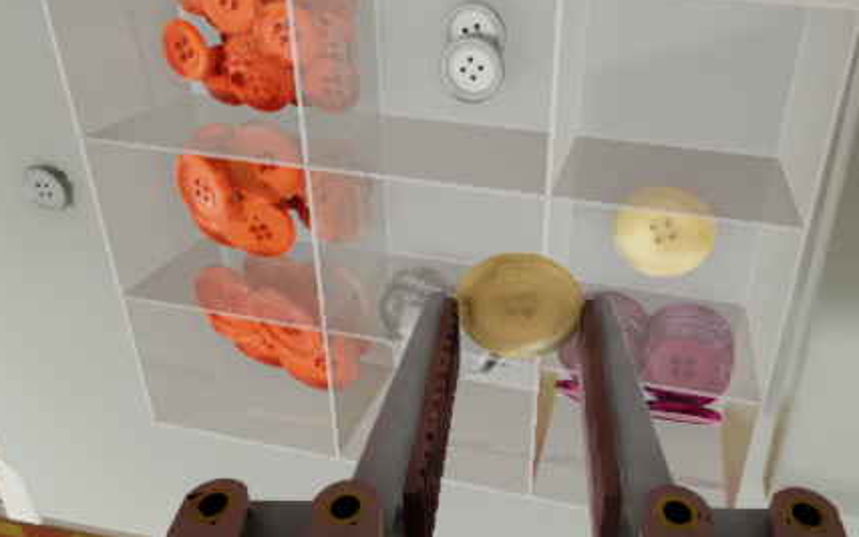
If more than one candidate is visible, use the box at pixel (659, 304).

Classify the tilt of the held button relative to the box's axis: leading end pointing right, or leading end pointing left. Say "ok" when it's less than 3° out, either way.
left

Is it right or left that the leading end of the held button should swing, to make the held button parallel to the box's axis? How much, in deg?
right, 9°
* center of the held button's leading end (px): [520, 302]
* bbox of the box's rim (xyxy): [539, 199, 802, 402]
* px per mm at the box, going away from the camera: 3.6
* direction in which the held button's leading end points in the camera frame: [0.05, -0.49, 0.87]
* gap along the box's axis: 8 mm
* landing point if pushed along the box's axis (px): [526, 285]
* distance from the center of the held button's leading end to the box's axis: 32 mm
